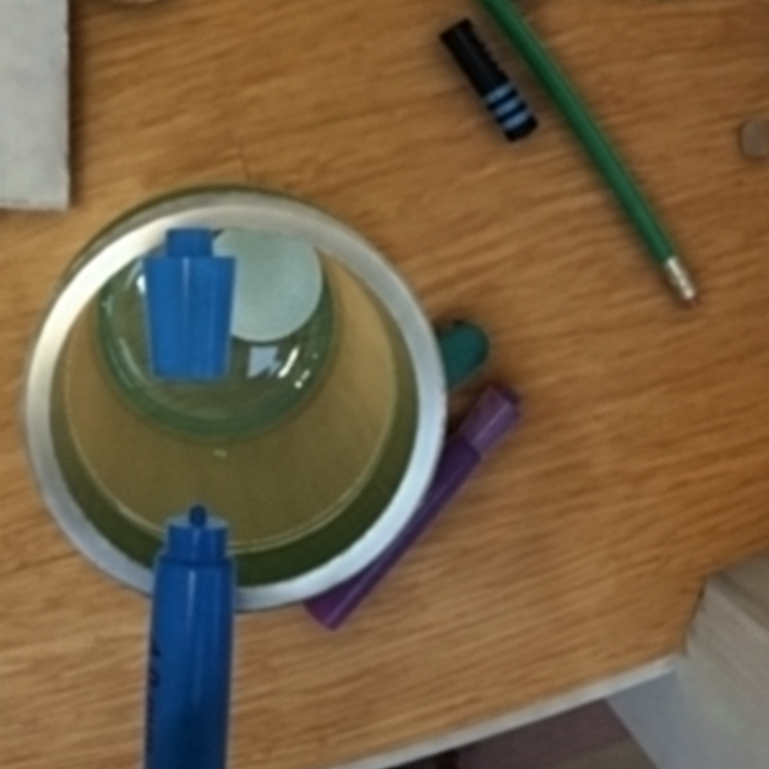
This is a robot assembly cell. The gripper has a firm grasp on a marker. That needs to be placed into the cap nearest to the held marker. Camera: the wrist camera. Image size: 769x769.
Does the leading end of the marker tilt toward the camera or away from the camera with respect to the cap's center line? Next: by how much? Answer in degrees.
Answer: Away, 3.9°

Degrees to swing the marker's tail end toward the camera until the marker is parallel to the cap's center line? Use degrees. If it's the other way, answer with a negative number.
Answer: -3.9

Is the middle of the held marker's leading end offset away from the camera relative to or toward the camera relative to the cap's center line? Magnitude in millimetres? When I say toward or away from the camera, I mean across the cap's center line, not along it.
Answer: Hard to tell from this view: somewhere between 1 mm away and 12 mm away. I'd look again from closer, or from another side.

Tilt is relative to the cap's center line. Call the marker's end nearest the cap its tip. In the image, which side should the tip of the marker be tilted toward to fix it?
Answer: Left

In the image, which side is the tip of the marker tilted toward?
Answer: Right
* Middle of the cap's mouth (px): [189, 374]
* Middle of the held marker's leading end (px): [198, 503]
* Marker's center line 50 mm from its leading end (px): [186, 734]
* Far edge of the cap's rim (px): [189, 370]
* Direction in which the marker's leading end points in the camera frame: [0.06, -0.99, -0.12]
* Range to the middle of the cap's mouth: 16.9 cm
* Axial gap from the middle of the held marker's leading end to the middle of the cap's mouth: 26 mm
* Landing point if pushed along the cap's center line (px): [198, 372]
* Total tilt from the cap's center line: 5.3°
